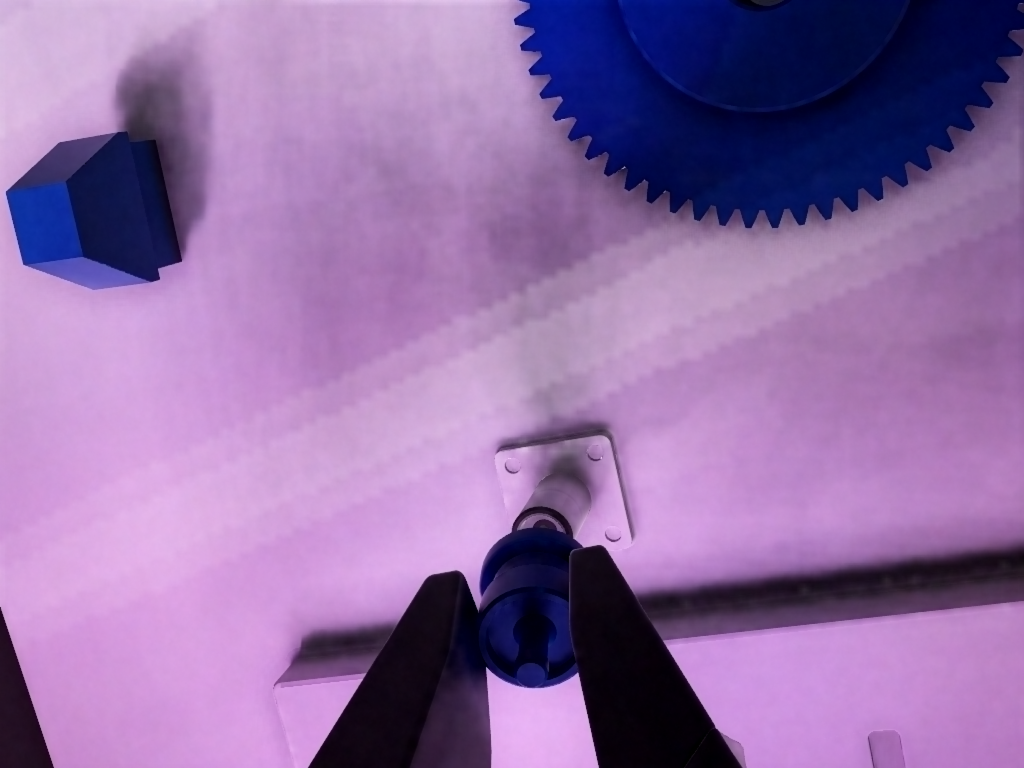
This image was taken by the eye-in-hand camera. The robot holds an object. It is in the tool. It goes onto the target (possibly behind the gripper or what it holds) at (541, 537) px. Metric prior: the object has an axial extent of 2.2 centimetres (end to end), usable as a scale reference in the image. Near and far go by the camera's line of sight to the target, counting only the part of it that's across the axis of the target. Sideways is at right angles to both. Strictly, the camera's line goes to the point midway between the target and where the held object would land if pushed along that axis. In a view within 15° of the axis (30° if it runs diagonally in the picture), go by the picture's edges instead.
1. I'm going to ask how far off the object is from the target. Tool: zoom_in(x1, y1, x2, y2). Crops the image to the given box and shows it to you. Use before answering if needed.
zoom_in(410, 470, 650, 710)
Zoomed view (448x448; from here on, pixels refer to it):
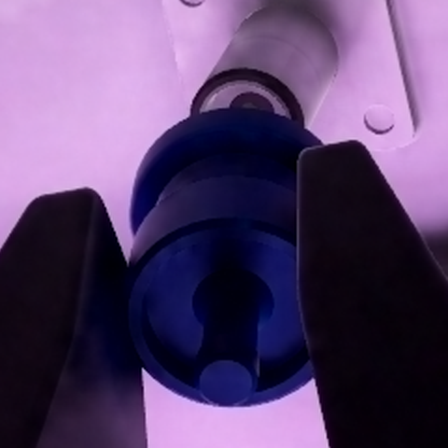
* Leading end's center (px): [240, 198]
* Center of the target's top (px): [245, 126]
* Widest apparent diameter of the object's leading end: 215 px
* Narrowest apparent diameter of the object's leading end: 186 px
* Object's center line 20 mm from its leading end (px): [228, 362]
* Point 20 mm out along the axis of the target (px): [180, 242]
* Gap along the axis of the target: 8 mm
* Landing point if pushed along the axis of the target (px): [263, 153]
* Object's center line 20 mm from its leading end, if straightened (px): [170, 331]

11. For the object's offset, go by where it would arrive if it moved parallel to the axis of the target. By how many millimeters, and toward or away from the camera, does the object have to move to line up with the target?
1 mm toward the camera.

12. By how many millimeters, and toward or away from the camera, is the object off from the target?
1 mm away from the camera.

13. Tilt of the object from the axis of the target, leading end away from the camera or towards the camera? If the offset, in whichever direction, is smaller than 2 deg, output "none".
none

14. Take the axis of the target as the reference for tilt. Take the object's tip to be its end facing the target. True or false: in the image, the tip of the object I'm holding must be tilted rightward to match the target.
True

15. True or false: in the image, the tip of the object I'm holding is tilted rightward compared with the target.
False
